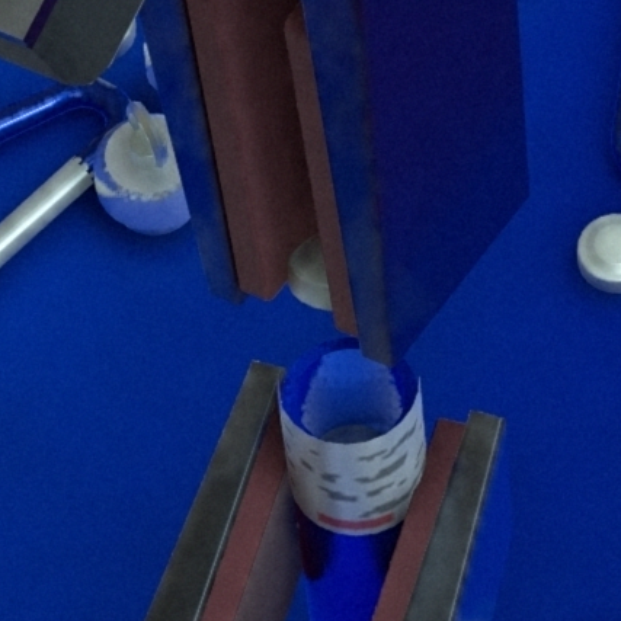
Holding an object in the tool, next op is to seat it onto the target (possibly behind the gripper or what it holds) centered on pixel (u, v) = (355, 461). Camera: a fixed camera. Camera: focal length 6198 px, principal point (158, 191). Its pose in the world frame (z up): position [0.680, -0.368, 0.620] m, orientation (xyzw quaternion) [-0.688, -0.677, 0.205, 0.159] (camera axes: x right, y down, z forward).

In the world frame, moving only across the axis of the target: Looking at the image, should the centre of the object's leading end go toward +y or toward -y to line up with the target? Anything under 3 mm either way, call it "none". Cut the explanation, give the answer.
none
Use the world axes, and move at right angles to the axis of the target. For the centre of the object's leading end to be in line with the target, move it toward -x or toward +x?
+x
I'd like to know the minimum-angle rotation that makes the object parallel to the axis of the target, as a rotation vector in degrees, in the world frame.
[5, 25, 0]
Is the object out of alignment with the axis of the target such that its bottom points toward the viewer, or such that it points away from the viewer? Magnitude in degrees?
Toward, 24°
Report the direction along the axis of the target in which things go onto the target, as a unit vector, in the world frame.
[0.00, 0.00, -1.00]
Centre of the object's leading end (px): (335, 284)
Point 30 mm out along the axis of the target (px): (343, 313)
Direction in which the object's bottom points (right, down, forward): [-0.02, 0.81, 0.58]
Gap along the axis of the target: 31.8 mm
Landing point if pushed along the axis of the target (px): (349, 441)
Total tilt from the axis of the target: 25°
